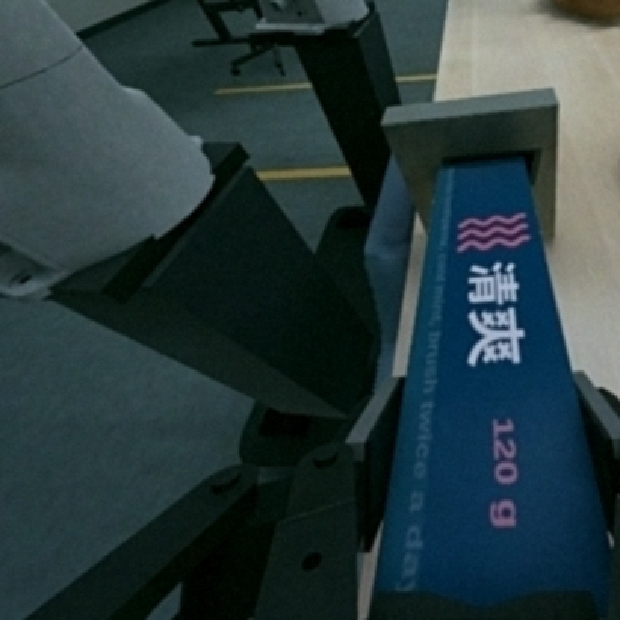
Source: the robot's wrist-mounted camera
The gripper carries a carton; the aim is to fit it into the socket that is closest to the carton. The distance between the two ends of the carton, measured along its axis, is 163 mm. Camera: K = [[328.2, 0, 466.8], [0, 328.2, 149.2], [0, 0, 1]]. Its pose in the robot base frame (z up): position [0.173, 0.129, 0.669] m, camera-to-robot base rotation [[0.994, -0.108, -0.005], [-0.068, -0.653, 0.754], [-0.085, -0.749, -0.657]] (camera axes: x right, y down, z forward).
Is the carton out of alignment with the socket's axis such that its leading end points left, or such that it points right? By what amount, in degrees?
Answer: left, 0.5°
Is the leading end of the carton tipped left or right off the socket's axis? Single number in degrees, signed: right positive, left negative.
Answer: -0.5
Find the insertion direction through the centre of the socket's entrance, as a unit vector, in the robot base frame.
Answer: [0.10, 1.00, 0.00]
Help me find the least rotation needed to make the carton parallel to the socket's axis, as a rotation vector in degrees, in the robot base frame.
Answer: [10, -1, -1]
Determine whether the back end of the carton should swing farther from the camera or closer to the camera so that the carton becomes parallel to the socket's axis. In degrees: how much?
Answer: farther, 9.6°
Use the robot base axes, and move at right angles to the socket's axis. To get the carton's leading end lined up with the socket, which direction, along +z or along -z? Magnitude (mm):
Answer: +z, 0.5 mm
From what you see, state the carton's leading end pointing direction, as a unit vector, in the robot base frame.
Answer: [0.08, 0.98, -0.17]
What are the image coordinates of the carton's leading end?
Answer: [480, 179]
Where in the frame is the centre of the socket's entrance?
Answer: [489, 172]
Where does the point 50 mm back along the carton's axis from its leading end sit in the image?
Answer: [480, 239]
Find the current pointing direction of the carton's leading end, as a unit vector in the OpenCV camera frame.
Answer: [0.03, -0.53, 0.85]
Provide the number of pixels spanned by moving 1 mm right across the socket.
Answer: 1.6
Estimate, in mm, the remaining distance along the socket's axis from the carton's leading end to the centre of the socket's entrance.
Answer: 5.5 mm
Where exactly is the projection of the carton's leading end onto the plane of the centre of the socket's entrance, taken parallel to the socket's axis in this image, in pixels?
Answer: [480, 173]
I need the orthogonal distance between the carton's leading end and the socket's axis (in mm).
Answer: 6.4 mm
